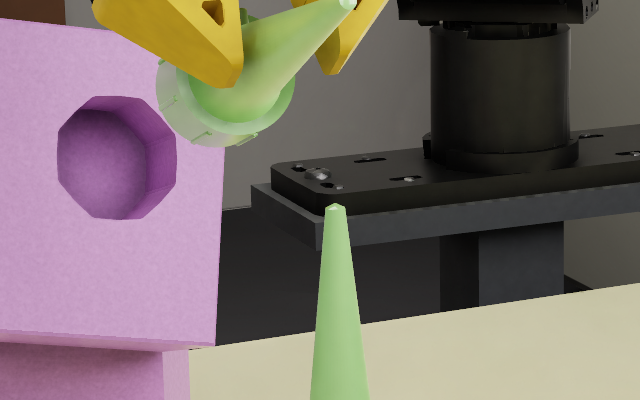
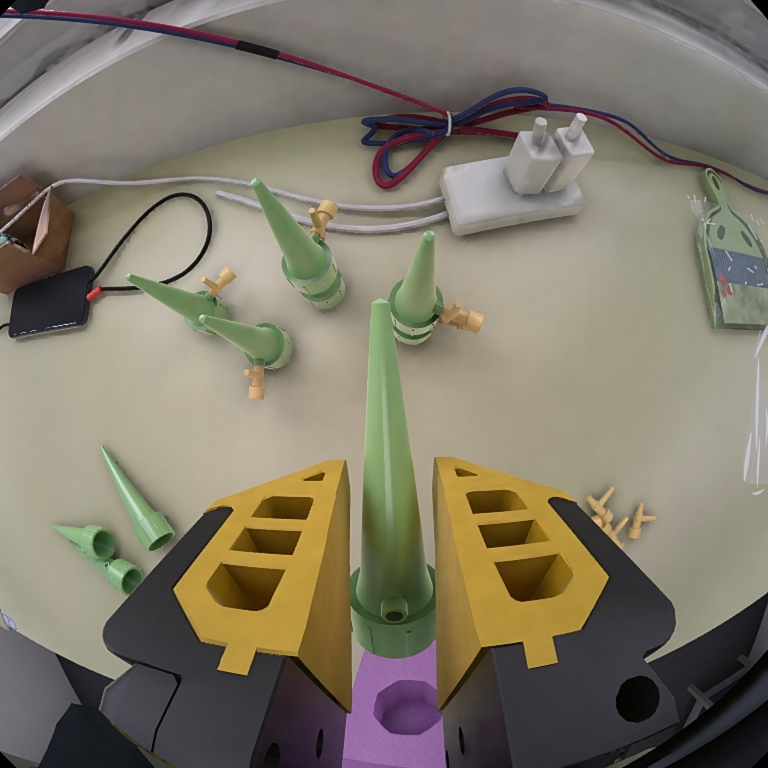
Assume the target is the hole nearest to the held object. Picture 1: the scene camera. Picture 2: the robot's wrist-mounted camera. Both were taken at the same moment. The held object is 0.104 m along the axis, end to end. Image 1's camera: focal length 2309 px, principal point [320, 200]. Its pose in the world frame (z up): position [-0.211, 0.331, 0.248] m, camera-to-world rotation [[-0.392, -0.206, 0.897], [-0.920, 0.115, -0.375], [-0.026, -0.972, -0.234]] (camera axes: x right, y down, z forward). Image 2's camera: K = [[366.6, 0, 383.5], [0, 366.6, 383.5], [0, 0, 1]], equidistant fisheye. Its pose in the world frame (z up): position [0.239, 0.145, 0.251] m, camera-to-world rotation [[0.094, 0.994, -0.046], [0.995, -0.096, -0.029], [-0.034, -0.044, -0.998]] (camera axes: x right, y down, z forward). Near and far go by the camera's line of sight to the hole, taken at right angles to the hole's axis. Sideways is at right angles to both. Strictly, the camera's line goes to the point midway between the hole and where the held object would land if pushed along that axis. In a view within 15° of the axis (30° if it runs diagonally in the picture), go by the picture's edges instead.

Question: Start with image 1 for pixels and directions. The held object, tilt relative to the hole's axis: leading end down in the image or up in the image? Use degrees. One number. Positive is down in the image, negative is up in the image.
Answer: 3
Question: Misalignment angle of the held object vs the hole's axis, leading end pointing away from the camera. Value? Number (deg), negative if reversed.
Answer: 2
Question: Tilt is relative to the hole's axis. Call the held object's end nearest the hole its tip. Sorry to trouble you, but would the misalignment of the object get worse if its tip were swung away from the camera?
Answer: Yes
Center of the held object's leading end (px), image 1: [213, 88]
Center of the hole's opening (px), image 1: [117, 157]
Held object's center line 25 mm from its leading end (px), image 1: [241, 69]
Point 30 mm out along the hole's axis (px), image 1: [149, 145]
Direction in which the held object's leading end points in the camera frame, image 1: [-0.31, 0.13, 0.94]
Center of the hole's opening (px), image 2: [408, 706]
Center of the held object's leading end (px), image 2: [396, 623]
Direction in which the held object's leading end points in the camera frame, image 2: [0.04, 0.95, 0.30]
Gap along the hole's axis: 88.6 mm
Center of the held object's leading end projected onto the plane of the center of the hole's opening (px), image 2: [410, 718]
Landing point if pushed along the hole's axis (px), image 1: [112, 131]
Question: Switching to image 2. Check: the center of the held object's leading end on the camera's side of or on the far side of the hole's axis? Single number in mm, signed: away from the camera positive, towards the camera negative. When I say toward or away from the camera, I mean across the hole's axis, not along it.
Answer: -7.6
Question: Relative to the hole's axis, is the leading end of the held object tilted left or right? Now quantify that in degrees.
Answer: 3° left
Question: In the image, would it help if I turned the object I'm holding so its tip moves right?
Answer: Yes
